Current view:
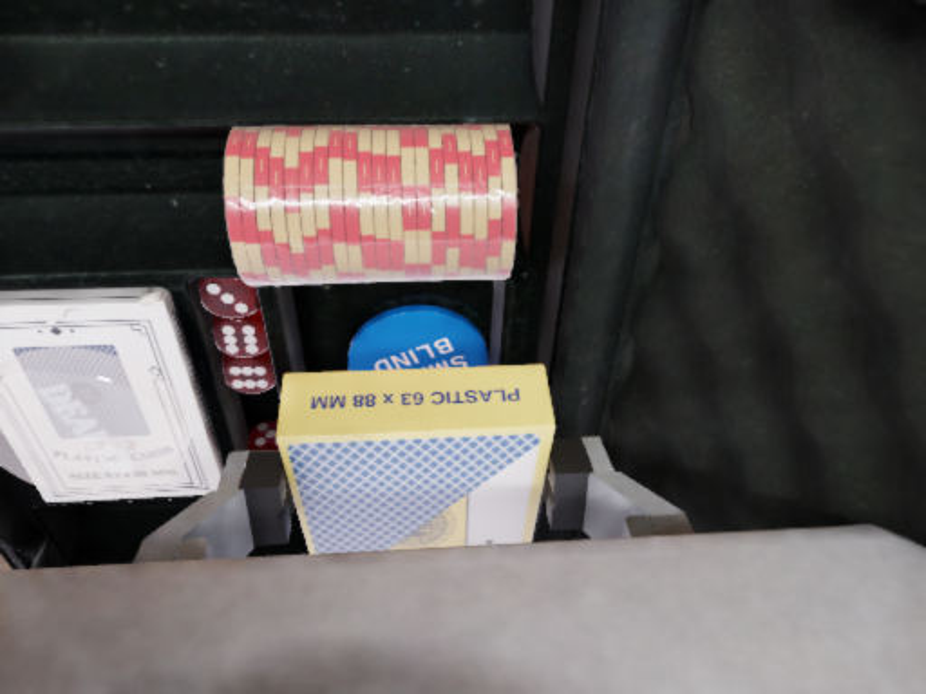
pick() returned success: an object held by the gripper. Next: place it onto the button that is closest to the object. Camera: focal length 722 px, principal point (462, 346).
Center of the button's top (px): (418, 365)
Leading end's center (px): (419, 466)
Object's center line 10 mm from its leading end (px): (420, 496)
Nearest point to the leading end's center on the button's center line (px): (423, 475)
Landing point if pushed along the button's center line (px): (415, 357)
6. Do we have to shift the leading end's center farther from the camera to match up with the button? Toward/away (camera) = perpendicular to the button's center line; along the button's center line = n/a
Yes
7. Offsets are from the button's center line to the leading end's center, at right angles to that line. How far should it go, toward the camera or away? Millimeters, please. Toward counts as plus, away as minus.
-4.1 mm
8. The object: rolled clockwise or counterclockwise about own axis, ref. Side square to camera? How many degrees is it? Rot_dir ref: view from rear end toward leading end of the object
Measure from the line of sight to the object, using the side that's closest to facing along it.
0 deg
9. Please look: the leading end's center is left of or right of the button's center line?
Left
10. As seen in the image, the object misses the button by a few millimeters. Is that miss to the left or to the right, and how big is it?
To the left, 1.1 mm
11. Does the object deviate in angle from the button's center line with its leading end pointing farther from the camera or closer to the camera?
Closer
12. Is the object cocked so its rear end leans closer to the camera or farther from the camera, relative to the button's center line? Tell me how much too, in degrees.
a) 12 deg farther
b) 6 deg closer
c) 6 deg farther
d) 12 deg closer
c
